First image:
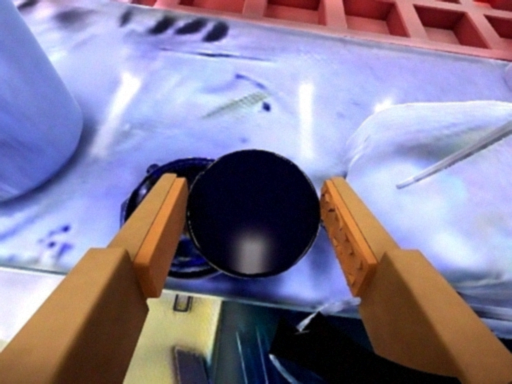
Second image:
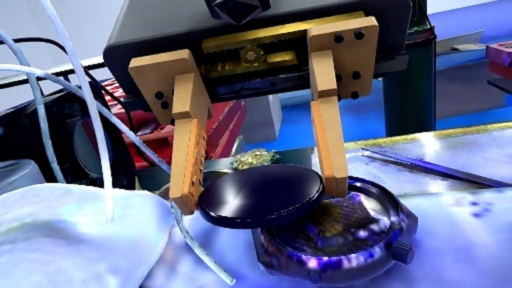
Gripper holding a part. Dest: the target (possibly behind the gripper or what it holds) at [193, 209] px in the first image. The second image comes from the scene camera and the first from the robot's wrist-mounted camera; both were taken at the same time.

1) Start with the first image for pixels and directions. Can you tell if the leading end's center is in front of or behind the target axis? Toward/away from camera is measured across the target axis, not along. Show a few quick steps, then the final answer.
The first image: leading end at (253, 209), target at (193, 209)
The second image: leading end at (261, 194), target at (328, 213)
Let g be the gap along the axis, d the offset away from the first image's camera, and s the offset to the right in the first image
s ≈ 20.9 mm
In the first image it looks -6.2 mm out along the axis: 0.45 g + 0.87 d - 0.23 s = -6.2
In the second image it looks 9.1 mm out along the axis: 0.8 g - 0.58 d - 0.12 s = 9.1
Solving: g = 9.7 mm, d = -6.6 mm
=> in front
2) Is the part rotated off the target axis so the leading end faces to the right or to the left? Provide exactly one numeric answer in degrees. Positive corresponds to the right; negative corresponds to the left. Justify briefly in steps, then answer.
Leading end at (253, 209)
10 mm back along its center line: (254, 198)
If it were straight, that would be at (256, 194)
The difference has a component of 1.8 px to the left
At about 3.3 px/mm, that's 1.8 / 3.3 = 0.5 mm
Its rear end leans asin(0.5 / 10) = 3° that way, so its leading end points to the right
=> 3
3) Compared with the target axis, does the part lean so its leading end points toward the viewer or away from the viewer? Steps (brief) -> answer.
If it were straight, the part would be seen about 25° from end-on
It's seen about 19° from end-on
Its rear end leans 25 - 19 = 6° toward the viewer, so its leading end points away from the viewer
=> away
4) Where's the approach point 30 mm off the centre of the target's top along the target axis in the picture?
(177, 161)
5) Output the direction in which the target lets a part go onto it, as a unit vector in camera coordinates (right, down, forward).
[-0.08, 0.49, 0.87]
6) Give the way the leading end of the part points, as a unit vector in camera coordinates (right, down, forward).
[-0.05, 0.38, 0.92]
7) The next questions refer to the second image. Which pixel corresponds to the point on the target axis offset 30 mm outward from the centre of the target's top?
(316, 134)
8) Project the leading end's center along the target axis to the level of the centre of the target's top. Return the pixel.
(266, 216)
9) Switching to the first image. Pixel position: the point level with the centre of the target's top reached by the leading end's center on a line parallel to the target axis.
(251, 219)
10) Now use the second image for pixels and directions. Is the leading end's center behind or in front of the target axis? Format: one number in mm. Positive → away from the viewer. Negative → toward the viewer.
4.8
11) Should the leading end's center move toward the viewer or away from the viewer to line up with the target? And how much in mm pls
4.8 mm toward
